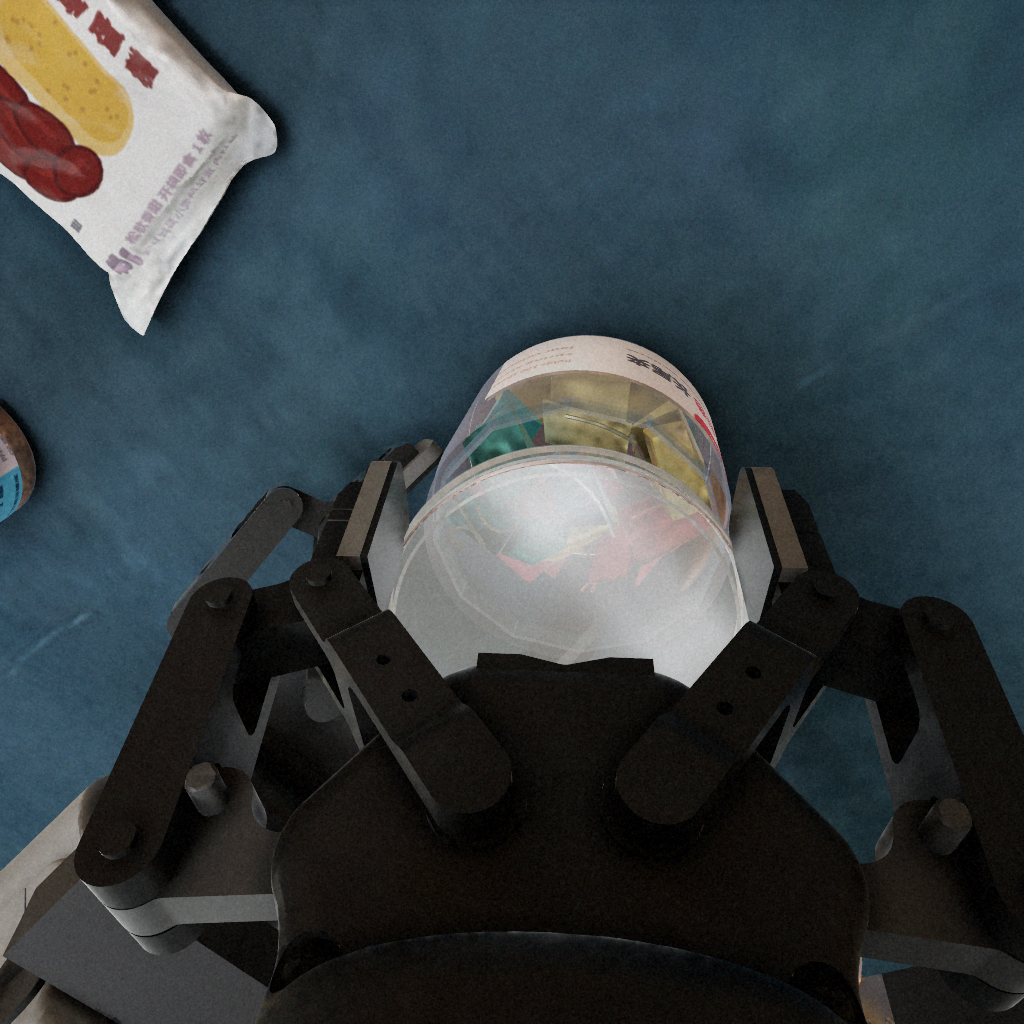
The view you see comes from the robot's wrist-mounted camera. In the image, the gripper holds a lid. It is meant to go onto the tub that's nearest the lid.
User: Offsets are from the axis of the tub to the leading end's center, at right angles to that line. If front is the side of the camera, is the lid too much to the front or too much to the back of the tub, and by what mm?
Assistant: Too much to the back, 3.9 mm.

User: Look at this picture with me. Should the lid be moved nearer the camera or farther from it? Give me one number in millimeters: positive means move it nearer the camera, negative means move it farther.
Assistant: +3.9 mm

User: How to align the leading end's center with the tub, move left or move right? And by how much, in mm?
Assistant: Right, 0.3 mm

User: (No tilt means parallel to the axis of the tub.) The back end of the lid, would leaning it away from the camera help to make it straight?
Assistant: Yes

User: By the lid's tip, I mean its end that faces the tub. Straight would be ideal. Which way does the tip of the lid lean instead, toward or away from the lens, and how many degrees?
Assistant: Away from the lens, 9.6°
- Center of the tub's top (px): (574, 541)
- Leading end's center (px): (563, 614)
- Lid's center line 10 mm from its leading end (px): (563, 633)
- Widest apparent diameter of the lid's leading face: 357 px
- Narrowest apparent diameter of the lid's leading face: 310 px
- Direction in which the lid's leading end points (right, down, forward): [0.05, -0.38, 0.92]
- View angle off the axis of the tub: 33.8°
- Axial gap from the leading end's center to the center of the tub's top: 31.2 mm
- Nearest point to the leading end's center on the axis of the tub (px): (565, 603)
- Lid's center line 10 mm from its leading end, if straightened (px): (559, 637)
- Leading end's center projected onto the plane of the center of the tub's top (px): (572, 551)
